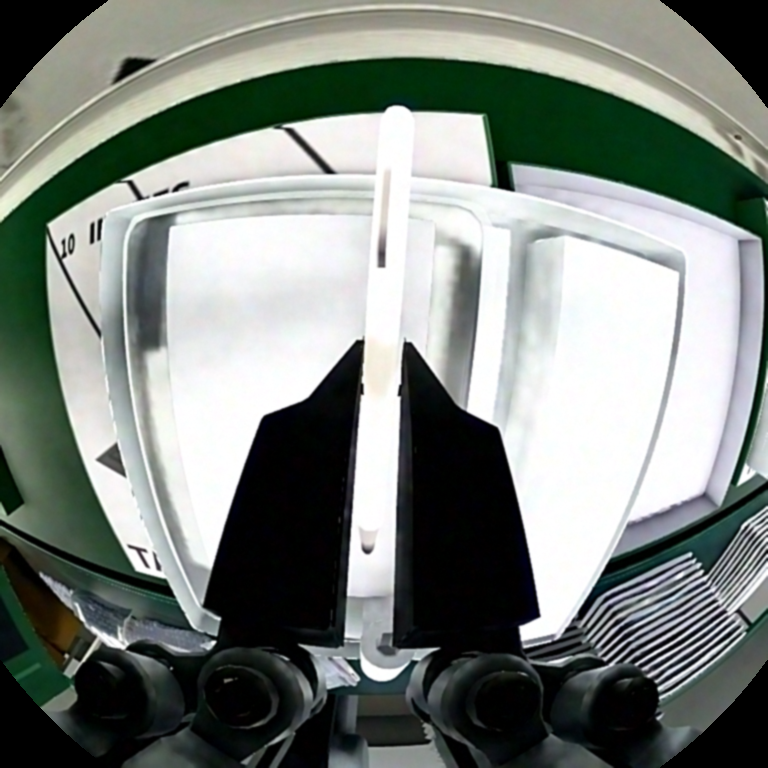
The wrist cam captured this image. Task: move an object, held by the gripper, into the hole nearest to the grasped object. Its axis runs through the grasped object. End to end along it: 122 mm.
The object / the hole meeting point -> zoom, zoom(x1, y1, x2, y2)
zoom(250, 500, 480, 730)
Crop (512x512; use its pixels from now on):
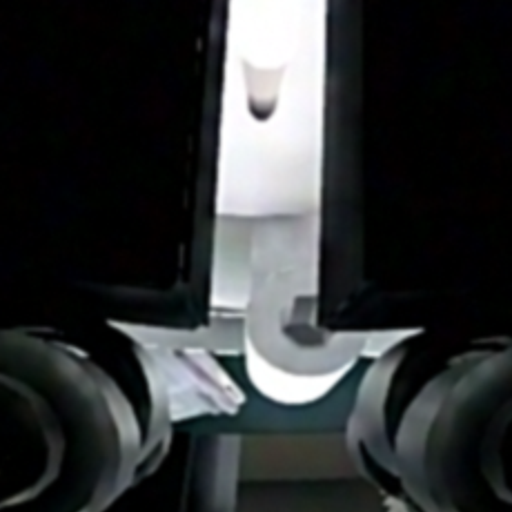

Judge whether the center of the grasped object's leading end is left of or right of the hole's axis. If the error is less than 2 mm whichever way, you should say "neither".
left

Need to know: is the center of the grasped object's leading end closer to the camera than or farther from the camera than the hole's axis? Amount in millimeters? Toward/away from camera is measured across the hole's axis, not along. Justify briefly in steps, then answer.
Leading end at [261, 114], hole at [309, 320]
Gap along the axis ≈ 25.1 mm
Pushed straight in, it lands at [259, 178]
Its miss has a component of 135.4 px farther from the camera
Scale that way ≈ 5.46 px/mm
Offset = 135.4 / 5.46 = 24.8 mm
So: farther, 24.8 mm

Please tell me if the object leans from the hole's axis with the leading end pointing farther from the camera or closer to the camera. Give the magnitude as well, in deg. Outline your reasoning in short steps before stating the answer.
If it were straight, the object would be seen about 27° from end-on
It's seen about 42° from end-on
Its back end leans 42 - 27 = 15° farther from the camera, so its leading end points closer to the camera
So: closer, 15°
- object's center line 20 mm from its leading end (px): [268, 12]
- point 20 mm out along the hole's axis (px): [319, 293]
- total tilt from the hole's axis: 15°
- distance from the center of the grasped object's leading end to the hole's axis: 27.1 mm
